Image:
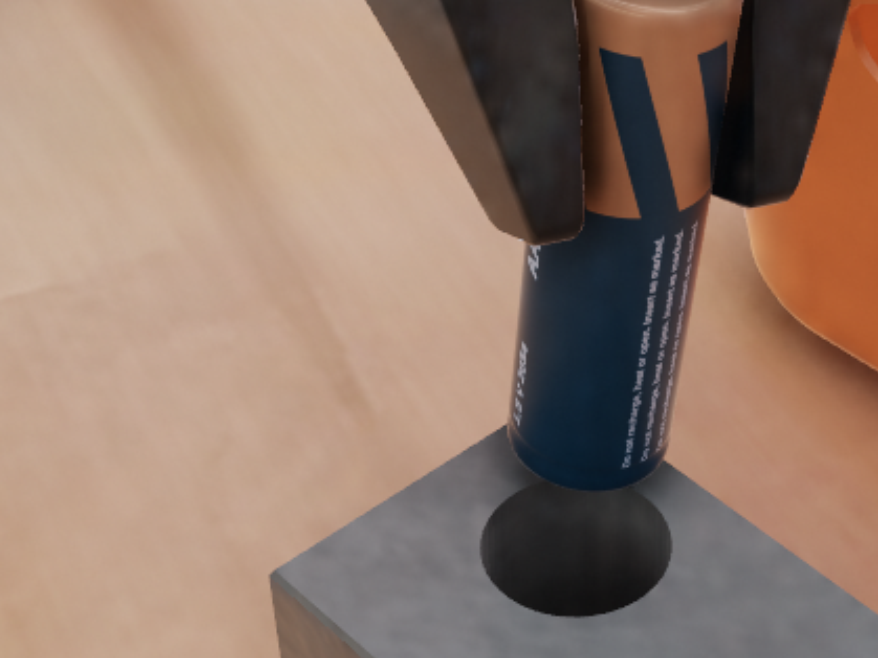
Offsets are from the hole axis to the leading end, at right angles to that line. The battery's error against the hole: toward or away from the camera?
Away
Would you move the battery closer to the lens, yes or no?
Yes
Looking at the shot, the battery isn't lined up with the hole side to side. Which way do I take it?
Left
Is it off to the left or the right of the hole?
right
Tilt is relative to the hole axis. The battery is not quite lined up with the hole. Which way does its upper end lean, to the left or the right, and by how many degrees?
To the right, 5°
